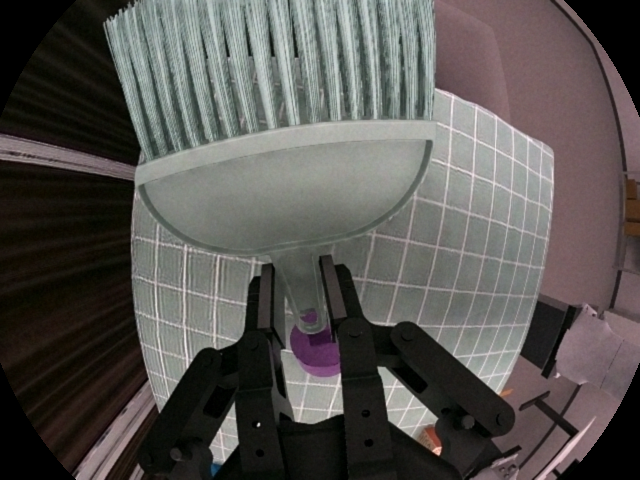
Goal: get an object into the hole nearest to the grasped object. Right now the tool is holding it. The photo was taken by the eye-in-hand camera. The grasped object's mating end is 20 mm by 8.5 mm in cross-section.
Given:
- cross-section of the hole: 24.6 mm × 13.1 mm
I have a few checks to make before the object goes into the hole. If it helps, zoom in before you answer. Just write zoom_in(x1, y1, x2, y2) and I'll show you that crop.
zoom_in(250, 240, 400, 390)
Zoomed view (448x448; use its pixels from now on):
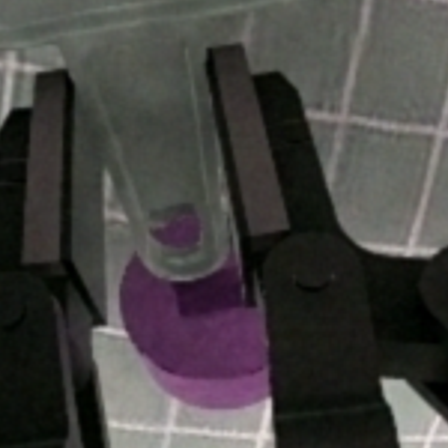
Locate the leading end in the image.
(189, 266)
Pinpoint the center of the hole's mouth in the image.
(214, 290)
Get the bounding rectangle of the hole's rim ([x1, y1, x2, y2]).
[169, 263, 261, 318]
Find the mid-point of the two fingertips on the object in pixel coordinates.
(150, 124)
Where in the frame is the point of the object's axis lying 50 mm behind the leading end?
(155, 136)
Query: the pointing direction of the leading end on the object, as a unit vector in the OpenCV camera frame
[0.10, 0.76, 0.64]
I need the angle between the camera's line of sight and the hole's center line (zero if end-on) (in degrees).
26 degrees
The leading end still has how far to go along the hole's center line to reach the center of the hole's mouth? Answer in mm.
35 mm
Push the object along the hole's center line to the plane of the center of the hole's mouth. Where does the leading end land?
(204, 323)
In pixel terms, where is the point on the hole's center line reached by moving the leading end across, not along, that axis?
(201, 229)
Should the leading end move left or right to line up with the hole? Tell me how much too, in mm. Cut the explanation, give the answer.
right, 5 mm
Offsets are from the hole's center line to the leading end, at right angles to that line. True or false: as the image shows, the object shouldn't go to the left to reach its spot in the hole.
True
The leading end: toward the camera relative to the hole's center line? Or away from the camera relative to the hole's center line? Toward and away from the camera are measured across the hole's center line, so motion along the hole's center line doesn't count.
toward
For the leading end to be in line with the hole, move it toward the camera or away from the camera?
away
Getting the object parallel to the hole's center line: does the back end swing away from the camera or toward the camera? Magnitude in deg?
0 degrees
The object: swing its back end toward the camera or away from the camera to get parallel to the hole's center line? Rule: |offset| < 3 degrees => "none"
none
